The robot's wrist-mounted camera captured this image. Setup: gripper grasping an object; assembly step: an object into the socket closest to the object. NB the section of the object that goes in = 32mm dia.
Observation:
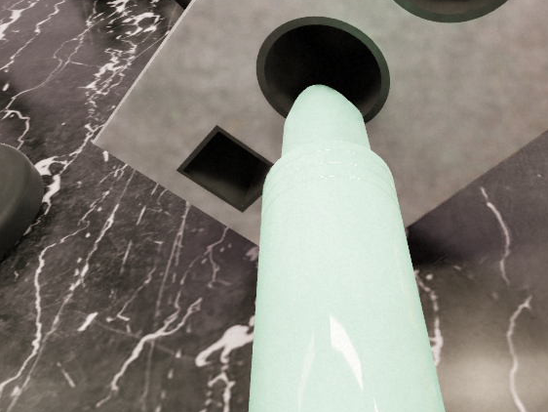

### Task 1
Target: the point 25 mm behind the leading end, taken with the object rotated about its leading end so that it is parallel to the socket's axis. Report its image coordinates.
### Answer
[305, 160]

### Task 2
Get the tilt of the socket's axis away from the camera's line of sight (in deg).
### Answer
34

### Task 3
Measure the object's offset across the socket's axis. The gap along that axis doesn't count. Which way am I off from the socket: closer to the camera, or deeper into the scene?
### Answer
Deeper into the scene.

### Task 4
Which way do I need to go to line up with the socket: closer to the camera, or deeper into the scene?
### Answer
Closer to the camera.

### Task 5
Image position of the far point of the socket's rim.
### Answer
[308, 123]

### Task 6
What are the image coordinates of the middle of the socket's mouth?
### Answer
[322, 78]

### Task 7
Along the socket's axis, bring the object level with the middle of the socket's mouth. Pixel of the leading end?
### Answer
[323, 101]

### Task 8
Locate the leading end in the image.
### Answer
[322, 106]

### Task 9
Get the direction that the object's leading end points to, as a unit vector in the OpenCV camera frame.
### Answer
[-0.09, -0.63, 0.77]

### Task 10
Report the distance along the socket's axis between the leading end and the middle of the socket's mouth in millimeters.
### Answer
2.5 mm

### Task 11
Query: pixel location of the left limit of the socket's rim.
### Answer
[265, 60]

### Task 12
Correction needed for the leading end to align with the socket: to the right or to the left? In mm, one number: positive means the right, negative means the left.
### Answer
-2.4

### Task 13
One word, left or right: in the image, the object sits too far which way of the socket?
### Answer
right

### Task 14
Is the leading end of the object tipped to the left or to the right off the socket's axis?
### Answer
left
